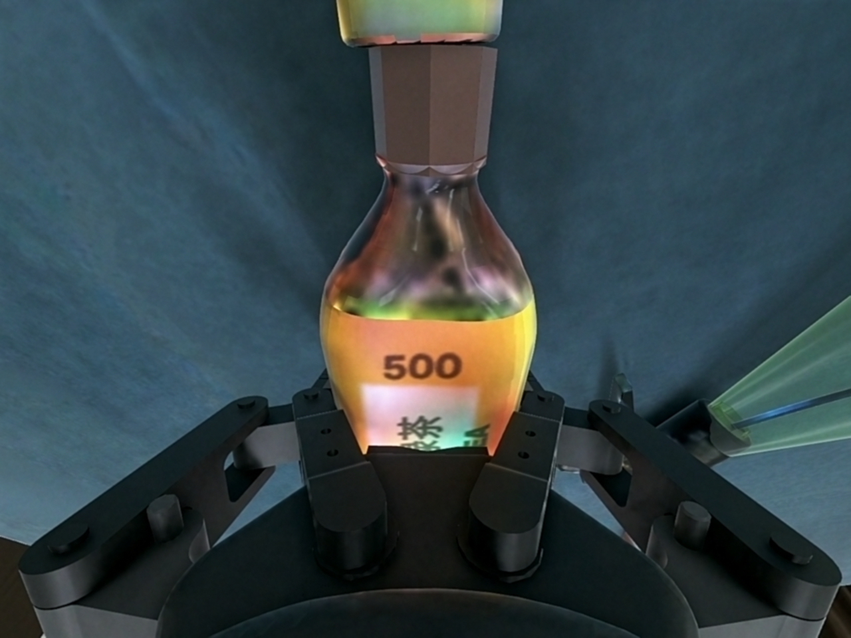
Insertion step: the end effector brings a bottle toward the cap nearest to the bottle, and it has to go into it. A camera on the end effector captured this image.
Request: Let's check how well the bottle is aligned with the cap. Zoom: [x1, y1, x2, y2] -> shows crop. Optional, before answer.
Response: [190, 0, 700, 510]
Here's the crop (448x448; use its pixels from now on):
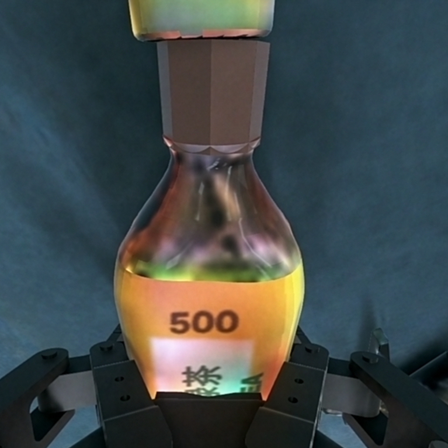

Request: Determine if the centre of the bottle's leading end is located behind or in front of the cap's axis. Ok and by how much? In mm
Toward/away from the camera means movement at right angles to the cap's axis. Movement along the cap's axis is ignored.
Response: Can't tell exactly from this view: somewhere between 23.0 mm in front and 4.0 mm behind. I'd look again from closer, or from another side.

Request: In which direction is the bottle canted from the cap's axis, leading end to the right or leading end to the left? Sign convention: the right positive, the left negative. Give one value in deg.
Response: +2

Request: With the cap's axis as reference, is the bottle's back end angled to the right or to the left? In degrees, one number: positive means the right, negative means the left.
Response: -2

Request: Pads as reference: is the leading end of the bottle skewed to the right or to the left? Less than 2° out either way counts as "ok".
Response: ok

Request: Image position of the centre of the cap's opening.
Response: (202, 39)

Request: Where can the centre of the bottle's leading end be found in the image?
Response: (213, 42)

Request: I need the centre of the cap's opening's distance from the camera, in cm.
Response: 9.4 cm

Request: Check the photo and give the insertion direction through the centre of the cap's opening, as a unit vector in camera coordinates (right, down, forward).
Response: [-0.03, -0.80, -0.60]

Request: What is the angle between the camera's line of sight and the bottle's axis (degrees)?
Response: 88

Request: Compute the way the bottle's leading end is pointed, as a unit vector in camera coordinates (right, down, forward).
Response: [0.01, -0.81, -0.59]

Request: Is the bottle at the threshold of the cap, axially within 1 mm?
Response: yes

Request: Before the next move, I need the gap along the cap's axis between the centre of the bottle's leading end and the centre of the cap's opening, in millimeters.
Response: 0.7

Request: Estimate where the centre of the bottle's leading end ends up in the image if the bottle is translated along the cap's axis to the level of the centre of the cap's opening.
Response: (213, 38)

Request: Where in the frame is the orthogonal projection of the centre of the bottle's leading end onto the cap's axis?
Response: (202, 42)
